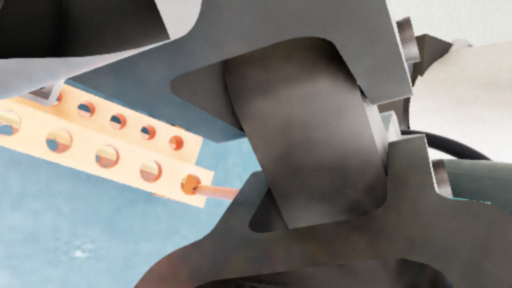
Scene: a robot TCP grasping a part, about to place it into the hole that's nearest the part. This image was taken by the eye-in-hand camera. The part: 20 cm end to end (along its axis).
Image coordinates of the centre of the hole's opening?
(191, 184)
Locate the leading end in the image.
(194, 189)
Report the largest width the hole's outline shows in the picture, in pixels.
21 px
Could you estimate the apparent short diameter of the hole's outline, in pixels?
20 px
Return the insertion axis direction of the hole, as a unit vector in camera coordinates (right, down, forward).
[-0.49, 0.03, 0.87]
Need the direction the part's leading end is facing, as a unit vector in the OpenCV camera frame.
[-0.43, 0.04, 0.90]
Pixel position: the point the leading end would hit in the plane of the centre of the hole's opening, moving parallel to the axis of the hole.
(184, 187)
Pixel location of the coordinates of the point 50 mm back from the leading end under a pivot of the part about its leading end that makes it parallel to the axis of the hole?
(235, 196)
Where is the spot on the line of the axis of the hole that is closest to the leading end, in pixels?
(201, 186)
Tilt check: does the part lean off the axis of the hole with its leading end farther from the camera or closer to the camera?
farther
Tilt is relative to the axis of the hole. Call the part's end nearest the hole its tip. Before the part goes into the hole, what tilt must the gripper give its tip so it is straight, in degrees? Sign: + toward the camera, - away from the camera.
+4°
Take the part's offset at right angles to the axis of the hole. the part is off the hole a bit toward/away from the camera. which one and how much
toward, 4 mm
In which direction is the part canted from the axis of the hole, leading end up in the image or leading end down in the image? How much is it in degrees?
0 degrees
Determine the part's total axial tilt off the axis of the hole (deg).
4 degrees
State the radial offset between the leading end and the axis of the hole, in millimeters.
4 mm
